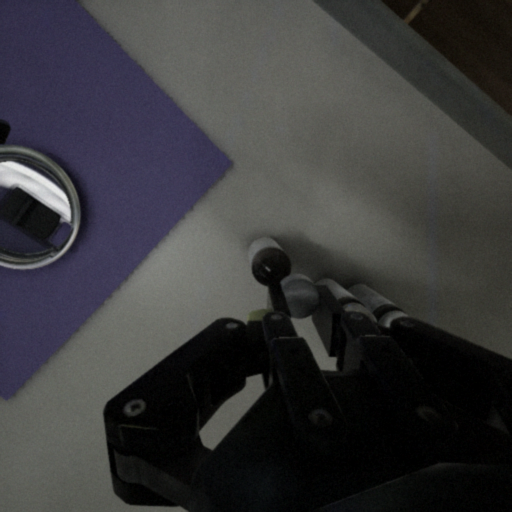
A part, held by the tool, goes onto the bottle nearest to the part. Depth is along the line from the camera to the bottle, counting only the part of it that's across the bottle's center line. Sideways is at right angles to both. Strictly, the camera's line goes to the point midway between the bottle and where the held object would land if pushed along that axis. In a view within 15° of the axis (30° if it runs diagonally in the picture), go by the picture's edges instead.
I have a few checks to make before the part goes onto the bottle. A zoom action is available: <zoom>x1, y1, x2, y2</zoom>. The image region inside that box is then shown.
<zoom>230, 240, 340, 350</zoom>
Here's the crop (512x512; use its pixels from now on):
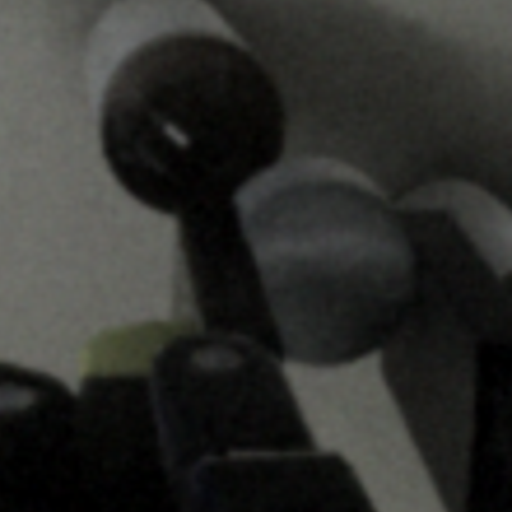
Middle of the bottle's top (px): [202, 144]
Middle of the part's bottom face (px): [306, 244]
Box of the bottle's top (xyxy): [137, 78, 268, 208]
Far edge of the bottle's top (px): [235, 198]
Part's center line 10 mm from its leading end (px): [322, 269]
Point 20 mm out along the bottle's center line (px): [223, 183]
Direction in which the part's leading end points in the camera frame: [-0.06, -0.16, 0.99]
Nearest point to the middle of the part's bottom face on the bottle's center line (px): [209, 156]
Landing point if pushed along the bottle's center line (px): [296, 229]

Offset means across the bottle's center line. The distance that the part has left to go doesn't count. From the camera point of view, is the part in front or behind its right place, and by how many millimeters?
Behind, 15.4 mm

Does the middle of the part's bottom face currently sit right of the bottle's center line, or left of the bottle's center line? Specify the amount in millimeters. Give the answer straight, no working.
Right, 4.5 mm

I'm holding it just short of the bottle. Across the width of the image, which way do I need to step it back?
To the left.
